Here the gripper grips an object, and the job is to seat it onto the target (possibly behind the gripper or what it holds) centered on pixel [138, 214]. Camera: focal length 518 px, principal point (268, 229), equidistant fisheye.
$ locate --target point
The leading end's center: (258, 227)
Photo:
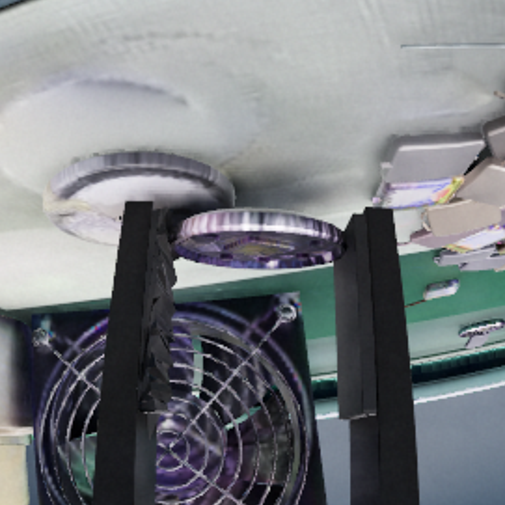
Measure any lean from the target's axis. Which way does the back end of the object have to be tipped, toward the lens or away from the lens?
Toward the lens
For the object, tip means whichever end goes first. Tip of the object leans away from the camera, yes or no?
No
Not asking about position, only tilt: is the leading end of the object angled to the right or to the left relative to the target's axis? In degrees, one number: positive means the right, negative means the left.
7
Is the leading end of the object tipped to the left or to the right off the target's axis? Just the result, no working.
Right
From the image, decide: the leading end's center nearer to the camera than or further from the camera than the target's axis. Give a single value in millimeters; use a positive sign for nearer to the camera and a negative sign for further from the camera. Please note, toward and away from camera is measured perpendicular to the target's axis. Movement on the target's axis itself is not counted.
4.3
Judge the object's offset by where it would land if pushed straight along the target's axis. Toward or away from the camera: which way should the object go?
Away from the camera
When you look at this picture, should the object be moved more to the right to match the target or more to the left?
left
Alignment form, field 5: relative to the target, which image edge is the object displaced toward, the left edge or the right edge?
Right edge
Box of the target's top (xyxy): [43, 166, 234, 249]
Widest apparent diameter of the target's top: 191 px
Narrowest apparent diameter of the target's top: 83 px
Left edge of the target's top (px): (46, 221)
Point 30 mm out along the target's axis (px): (142, 329)
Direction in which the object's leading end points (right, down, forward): [0.02, -0.96, 0.26]
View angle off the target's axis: 65°
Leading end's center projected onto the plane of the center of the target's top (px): (254, 199)
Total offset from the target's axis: 30.3 mm
